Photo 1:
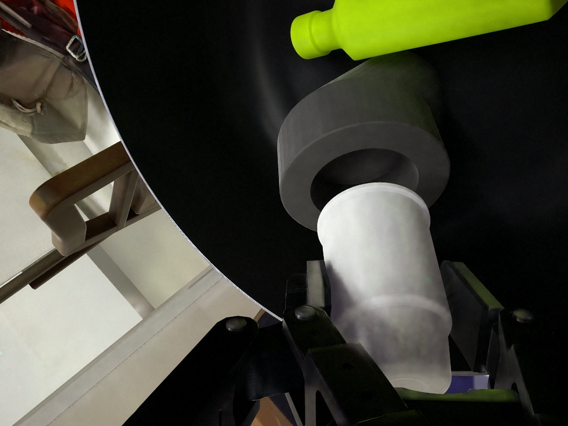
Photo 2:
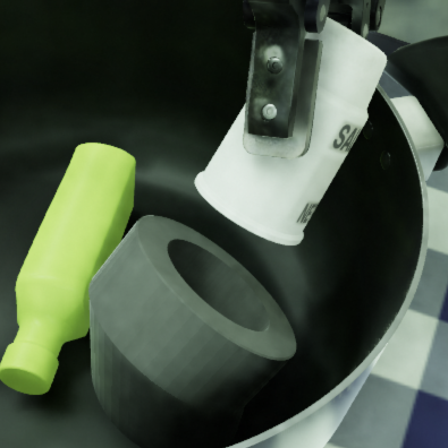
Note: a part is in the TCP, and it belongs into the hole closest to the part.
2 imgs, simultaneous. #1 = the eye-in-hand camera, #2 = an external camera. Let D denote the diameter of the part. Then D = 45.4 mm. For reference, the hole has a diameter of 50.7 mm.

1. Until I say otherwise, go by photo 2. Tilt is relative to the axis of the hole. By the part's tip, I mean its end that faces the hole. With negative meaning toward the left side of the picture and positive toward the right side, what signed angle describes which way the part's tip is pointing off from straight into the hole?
+9.5°
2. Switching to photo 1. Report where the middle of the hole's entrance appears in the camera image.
(363, 188)
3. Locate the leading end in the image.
(372, 225)
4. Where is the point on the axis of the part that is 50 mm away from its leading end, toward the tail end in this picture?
(391, 331)
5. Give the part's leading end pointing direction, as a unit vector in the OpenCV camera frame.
[0.02, -0.68, 0.74]
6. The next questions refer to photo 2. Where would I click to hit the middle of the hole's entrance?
(219, 284)
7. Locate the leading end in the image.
(247, 210)
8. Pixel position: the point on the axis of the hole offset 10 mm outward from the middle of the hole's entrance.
(236, 265)
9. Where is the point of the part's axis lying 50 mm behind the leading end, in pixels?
(320, 88)
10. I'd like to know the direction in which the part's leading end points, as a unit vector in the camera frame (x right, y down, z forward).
[-0.47, 0.76, 0.44]
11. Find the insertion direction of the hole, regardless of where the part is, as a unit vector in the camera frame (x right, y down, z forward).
[-0.62, 0.68, 0.40]
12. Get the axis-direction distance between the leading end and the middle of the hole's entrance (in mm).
29 mm
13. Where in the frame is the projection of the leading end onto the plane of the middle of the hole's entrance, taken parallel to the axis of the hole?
(199, 267)
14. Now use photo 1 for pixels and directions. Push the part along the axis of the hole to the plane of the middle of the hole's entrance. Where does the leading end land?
(361, 173)
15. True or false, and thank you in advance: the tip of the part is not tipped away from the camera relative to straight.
False
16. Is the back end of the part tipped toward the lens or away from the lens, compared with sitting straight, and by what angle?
Toward the lens, 9.6°
